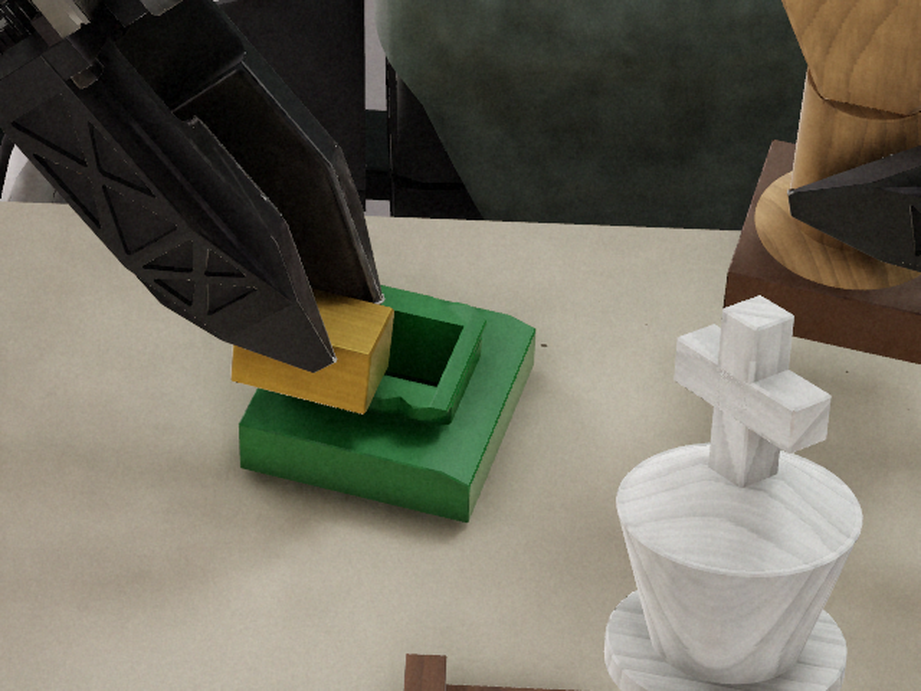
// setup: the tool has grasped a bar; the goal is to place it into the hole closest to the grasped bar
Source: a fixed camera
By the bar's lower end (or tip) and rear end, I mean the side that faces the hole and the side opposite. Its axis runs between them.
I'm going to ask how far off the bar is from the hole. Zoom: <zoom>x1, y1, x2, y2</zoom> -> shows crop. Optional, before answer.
<zoom>70, 60, 600, 590</zoom>
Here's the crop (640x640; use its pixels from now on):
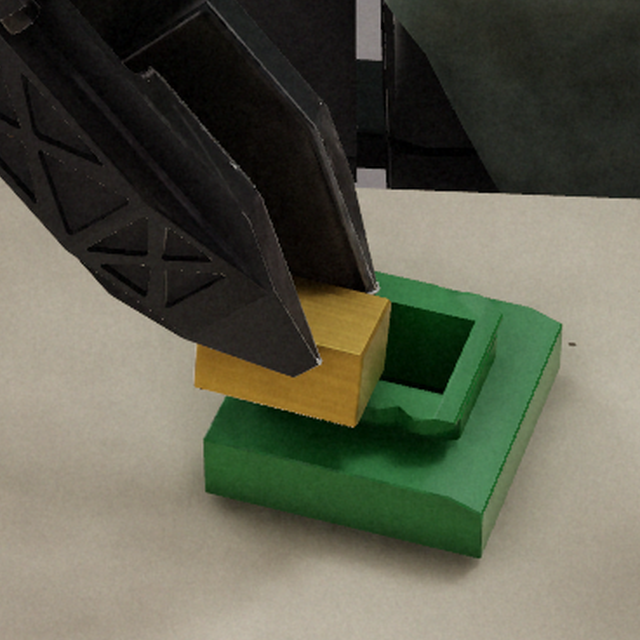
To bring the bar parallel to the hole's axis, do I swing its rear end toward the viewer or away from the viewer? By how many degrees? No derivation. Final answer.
Toward, 6°
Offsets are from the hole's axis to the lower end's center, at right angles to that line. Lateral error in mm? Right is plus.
-13.3 mm
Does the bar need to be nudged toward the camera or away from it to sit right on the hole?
Away from it
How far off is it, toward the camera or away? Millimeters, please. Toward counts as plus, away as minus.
+11.9 mm
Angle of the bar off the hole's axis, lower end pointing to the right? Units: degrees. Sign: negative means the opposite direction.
-4
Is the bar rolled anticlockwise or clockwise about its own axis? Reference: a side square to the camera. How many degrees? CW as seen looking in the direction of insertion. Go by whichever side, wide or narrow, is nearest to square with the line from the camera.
Clockwise, 14°
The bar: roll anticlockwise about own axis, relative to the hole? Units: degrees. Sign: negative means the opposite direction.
+1
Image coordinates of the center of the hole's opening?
[375, 338]
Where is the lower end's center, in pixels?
[288, 380]
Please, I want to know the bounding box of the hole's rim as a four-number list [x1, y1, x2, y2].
[272, 282, 476, 395]
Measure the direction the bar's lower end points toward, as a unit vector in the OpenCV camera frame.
[-0.10, 0.79, 0.61]
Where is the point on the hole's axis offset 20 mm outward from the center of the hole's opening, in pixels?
[376, 242]
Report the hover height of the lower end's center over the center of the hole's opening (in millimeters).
2.4 mm
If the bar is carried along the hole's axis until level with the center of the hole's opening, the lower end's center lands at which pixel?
[288, 391]
